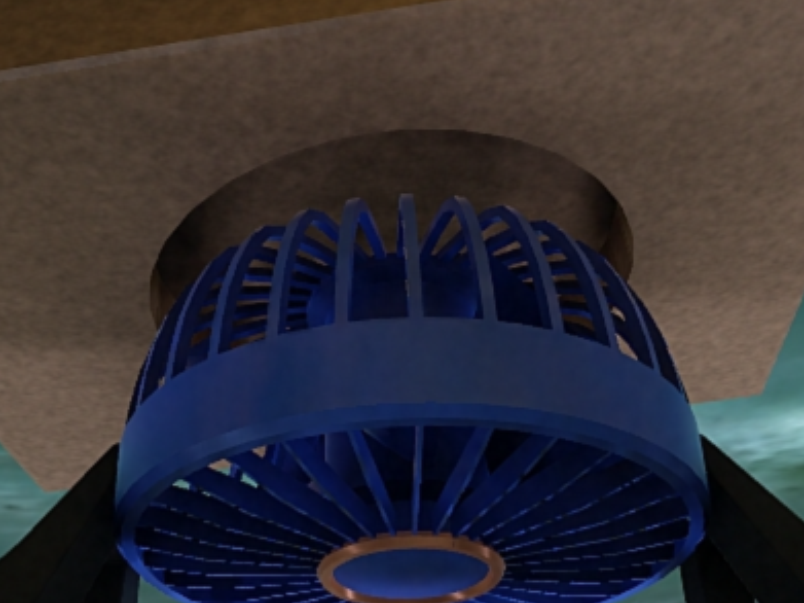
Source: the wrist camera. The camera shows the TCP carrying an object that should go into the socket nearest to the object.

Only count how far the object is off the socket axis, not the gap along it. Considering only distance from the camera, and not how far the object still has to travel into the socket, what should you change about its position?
Move it farther from the camera

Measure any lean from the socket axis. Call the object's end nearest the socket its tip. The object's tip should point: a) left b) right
a

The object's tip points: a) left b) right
b

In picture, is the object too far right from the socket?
Yes

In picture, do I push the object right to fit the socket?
No
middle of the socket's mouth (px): (392, 299)
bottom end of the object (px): (399, 303)
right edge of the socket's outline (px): (632, 266)
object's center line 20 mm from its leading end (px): (404, 407)
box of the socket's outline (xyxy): [149, 129, 632, 415]
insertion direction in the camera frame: [-0.09, -0.84, 0.53]
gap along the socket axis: 4.4 mm
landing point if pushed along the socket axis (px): (397, 282)
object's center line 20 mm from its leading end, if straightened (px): (414, 407)
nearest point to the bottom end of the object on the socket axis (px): (395, 320)
